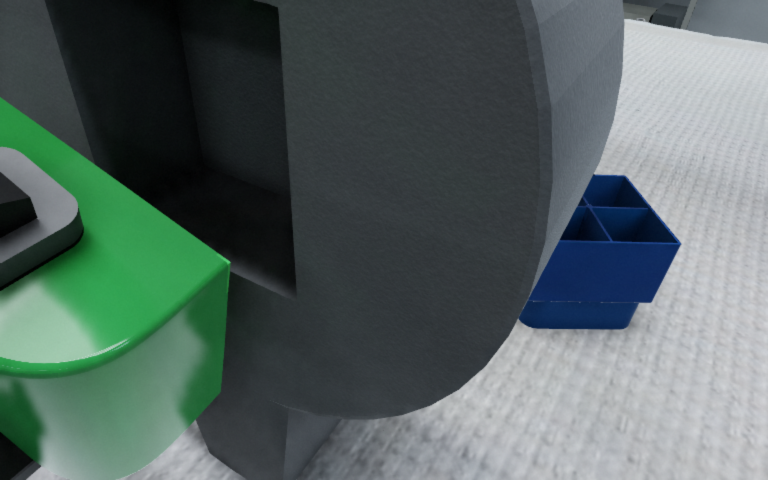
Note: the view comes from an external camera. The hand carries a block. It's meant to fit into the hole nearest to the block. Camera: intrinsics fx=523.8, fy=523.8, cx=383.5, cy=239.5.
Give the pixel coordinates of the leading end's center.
[120, 263]

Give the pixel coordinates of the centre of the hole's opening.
[171, 138]

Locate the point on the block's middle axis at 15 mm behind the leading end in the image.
[63, 305]

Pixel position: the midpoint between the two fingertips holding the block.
[76, 296]

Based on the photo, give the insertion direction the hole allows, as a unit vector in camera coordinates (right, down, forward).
[0.50, -0.49, 0.71]

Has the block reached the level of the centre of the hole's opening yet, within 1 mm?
No

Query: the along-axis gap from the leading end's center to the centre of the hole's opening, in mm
15.2

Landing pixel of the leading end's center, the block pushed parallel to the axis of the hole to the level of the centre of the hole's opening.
[170, 232]

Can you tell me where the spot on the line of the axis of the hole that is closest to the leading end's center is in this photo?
[111, 165]

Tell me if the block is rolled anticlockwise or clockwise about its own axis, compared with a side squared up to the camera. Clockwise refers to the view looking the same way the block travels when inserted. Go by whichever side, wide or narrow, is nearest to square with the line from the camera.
Anticlockwise

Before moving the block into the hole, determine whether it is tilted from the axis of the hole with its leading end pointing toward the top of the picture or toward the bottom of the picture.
Up

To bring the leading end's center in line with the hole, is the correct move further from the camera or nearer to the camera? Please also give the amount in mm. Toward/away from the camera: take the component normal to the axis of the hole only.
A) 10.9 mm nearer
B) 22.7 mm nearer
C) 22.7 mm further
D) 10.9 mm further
B

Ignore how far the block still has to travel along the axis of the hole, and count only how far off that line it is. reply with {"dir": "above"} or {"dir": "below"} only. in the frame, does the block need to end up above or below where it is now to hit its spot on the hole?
{"dir": "above"}

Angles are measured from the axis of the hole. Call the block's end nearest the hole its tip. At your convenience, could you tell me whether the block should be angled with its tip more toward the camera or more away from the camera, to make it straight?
Away

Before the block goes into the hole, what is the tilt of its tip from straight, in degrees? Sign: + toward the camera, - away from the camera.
+4°

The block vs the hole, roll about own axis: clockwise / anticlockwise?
Clockwise

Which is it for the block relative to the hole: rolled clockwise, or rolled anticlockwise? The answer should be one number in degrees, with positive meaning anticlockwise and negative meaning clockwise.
-18

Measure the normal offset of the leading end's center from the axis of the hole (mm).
29.4
